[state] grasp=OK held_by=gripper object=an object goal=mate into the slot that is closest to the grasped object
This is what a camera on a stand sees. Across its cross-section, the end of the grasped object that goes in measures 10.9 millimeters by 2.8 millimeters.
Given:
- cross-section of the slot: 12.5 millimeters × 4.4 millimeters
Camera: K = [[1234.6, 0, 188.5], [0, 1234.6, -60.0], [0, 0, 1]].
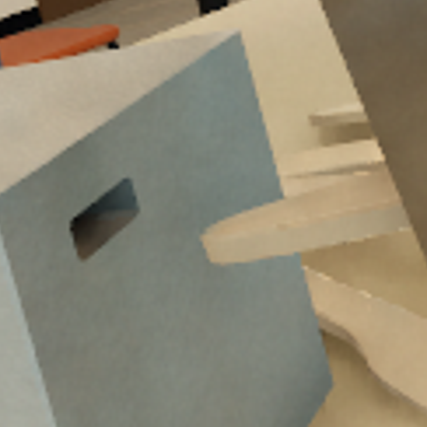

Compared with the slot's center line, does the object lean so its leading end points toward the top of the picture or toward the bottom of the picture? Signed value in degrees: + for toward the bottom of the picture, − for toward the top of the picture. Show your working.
Leading end at (207, 245)
10 mm back along its center line: (303, 221)
If it were straight, that would be at (303, 237)
The difference has a component of 16.7 px toward the top of the picture
At about 11.27 px/mm, that's 16.7 / 11.27 = 1.5 mm
Its back end leans asin(1.5 / 10) = 9° that way, so its leading end points toward the bottom of the picture
=> 9
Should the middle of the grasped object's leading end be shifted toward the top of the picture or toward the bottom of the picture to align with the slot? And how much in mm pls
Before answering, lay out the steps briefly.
Leading end at (207, 245), slot at (106, 217)
Gap along the axis ≈ 11.4 mm
Pushed straight in, it lands at (106, 254)
Its miss has a component of 36.2 px toward the bottom of the picture
Scale that way ≈ 10.33 px/mm
Offset = 36.2 / 10.33 = 3.5 mm
=> Up, 3.5 mm
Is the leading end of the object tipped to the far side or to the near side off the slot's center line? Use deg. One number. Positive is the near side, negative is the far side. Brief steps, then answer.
Leading end at (207, 245)
10 mm back along its center line: (303, 221)
If it were straight, that would be at (303, 237)
The difference has a component of 3.2 px to the far side
At about 4.53 px/mm, that's 3.2 / 4.53 = 0.7 mm
Its back end leans asin(0.7 / 10) = 4° that way, so its leading end points to the near side
=> 4
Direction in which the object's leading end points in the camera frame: [-0.88, 0.32, 0.36]
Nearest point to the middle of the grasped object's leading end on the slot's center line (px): (206, 207)
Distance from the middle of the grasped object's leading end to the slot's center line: 3.5 mm
